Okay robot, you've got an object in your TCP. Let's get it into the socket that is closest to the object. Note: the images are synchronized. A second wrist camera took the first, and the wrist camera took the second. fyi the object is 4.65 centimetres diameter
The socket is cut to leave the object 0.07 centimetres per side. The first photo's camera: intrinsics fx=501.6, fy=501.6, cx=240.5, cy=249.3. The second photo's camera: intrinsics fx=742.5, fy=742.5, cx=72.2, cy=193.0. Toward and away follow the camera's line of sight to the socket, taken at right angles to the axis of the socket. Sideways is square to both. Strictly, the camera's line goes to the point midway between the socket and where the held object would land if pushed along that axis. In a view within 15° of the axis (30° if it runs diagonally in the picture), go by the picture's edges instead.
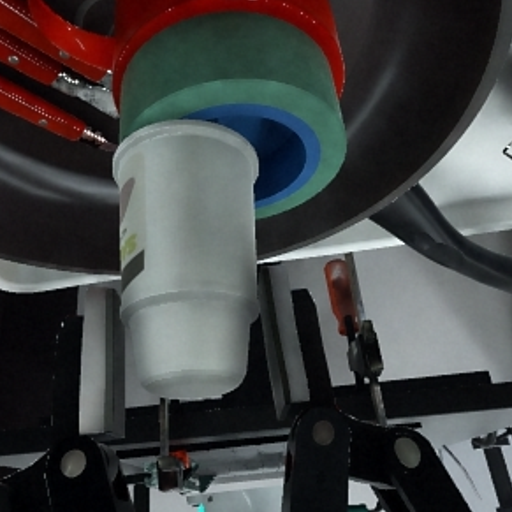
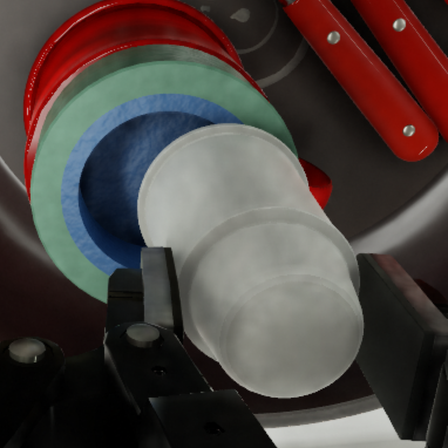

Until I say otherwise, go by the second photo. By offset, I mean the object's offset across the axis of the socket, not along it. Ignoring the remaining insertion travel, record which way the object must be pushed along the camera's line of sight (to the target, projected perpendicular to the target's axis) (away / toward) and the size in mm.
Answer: Toward, 7.9 mm

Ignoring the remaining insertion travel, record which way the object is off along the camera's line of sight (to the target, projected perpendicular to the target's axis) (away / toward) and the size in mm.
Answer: Away, 7.9 mm

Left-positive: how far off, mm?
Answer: -13.6 mm
